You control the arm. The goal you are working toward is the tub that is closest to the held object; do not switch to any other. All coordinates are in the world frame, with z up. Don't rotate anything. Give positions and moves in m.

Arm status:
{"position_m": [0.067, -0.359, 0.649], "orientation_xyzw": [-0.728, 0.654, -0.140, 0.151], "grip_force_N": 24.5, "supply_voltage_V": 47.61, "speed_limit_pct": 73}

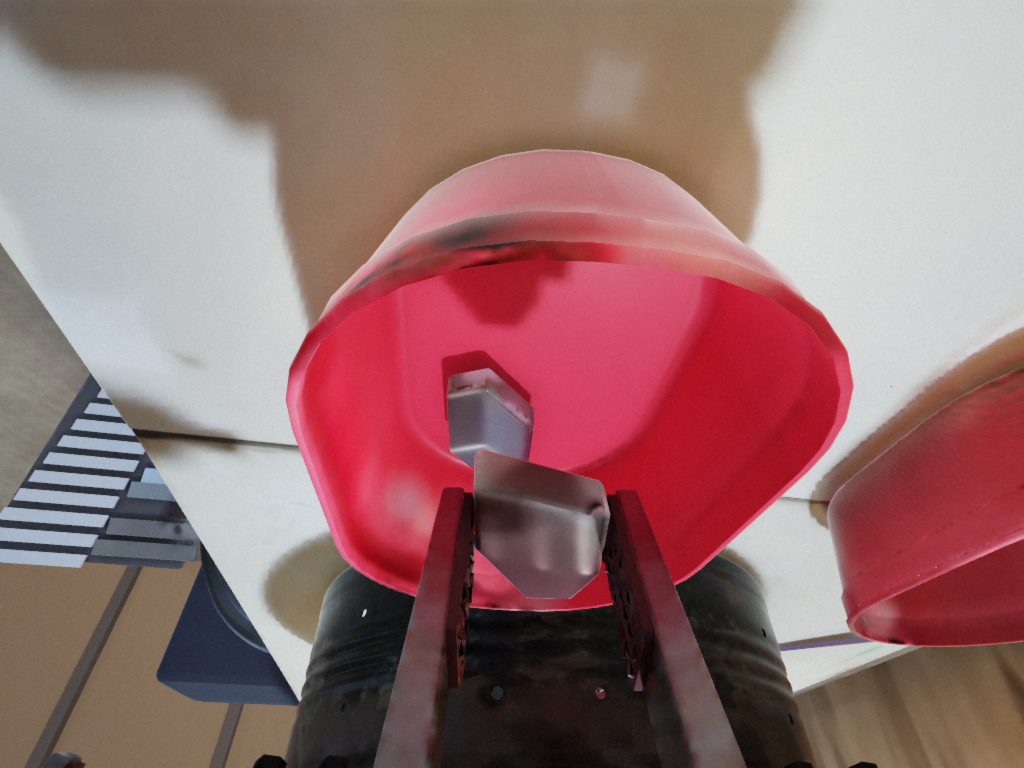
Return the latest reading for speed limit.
73%
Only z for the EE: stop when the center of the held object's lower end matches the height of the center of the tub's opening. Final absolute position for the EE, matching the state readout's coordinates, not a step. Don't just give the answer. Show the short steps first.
Now at [0.067, -0.359, 0.649]
Move by [0.000, 0.000, -0.011]
x: 0.067 + 0.000 = 0.067
y: -0.359 + 0.000 = -0.359
z: 0.649 - 0.011 = 0.638
Final answer: [0.067, -0.359, 0.638]
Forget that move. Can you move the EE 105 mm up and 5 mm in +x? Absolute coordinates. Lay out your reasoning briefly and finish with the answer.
Now at [0.067, -0.359, 0.649]
Move by [0.005, 0.000, 0.105]
x: 0.067 + 0.005 = 0.072
y: -0.359 + 0.000 = -0.359
z: 0.649 + 0.105 = 0.754
Final answer: [0.072, -0.359, 0.754]
